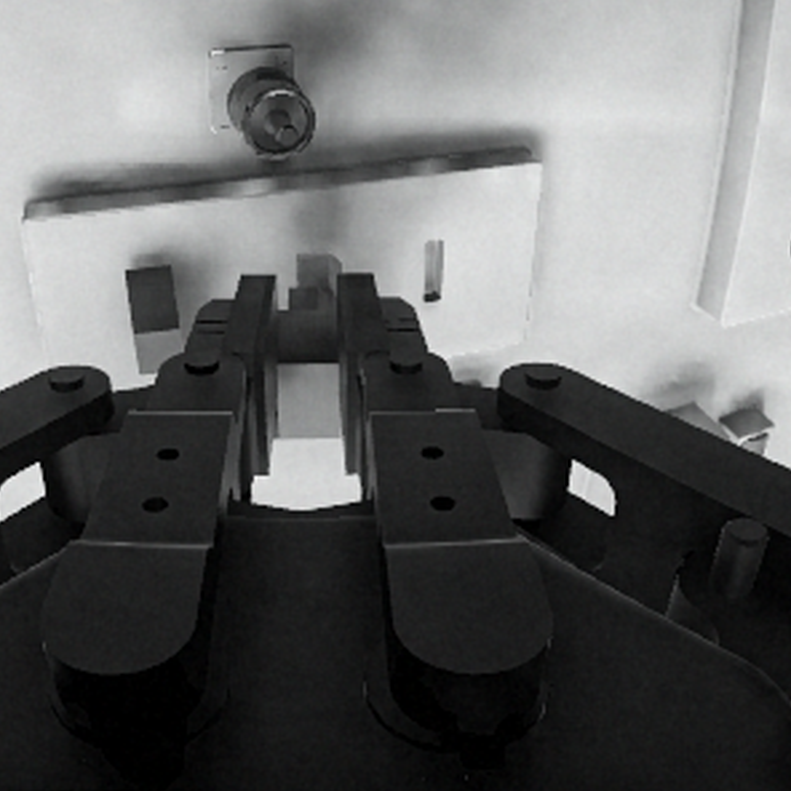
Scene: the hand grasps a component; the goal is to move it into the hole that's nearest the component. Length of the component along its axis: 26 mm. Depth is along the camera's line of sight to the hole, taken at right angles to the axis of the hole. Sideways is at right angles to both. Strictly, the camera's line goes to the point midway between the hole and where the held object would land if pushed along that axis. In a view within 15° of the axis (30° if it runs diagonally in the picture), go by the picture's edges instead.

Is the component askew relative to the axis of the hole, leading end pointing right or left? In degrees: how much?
right, 16.4°
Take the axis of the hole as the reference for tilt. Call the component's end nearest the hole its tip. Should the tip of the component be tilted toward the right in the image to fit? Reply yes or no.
no
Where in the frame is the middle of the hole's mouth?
(320, 289)
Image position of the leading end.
(309, 317)
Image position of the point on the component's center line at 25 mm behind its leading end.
(309, 399)
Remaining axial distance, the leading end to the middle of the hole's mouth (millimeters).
6.2 mm
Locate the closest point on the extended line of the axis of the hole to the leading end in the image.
(327, 302)
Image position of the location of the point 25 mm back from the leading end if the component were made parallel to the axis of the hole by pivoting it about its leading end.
(340, 381)
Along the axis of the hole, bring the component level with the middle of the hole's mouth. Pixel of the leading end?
(302, 303)
